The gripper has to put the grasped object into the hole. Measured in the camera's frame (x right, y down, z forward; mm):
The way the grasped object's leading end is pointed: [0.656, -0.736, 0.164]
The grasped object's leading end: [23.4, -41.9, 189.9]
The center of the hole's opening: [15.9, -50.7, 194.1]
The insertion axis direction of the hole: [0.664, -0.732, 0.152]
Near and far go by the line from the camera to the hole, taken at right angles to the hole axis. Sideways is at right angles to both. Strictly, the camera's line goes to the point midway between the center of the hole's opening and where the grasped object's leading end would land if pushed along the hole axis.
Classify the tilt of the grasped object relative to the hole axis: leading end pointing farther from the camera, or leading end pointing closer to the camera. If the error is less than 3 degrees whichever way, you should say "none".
none
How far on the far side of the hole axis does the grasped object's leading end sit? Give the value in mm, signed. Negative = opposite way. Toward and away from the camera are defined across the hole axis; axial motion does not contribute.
-5.0
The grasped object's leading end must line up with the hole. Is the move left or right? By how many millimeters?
left, 11.1 mm
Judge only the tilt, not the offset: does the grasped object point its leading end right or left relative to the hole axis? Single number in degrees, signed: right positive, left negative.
0
